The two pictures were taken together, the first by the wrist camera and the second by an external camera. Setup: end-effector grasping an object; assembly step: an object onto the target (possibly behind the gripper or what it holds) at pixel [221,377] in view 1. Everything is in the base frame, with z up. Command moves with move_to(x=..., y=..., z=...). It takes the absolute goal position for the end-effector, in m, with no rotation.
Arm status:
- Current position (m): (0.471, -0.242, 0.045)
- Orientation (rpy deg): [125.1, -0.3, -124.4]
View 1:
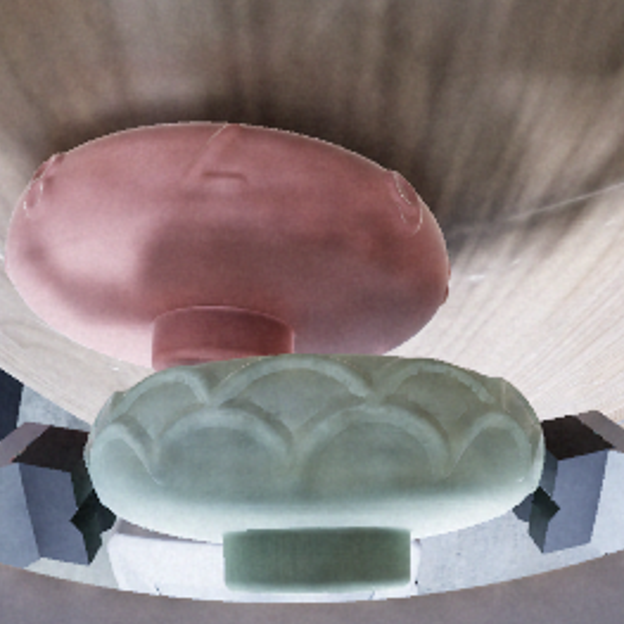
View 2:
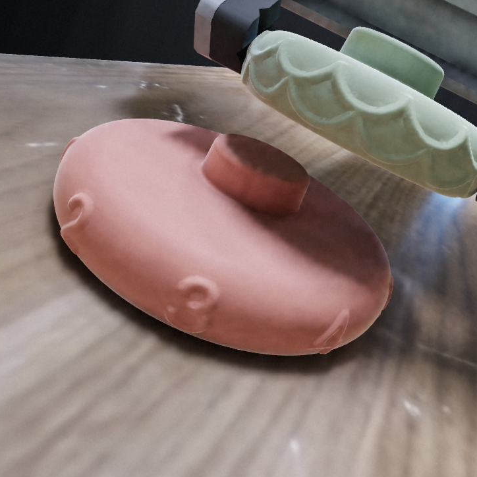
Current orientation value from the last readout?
[125.1, -0.3, -124.4]
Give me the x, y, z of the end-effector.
(0.471, -0.242, 0.045)
